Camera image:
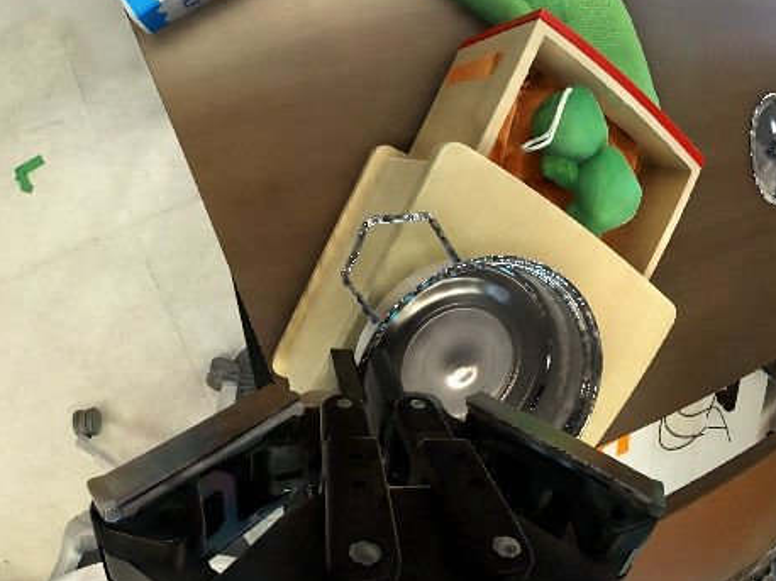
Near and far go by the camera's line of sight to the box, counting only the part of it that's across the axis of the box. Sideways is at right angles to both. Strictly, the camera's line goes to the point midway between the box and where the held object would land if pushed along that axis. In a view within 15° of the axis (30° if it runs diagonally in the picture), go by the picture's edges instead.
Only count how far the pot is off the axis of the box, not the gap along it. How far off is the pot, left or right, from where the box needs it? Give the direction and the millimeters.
9.1 mm left

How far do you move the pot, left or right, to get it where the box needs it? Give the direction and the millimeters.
9.1 mm right

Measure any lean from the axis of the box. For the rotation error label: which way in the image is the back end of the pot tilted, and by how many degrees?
Right, 2°

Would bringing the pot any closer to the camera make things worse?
Yes
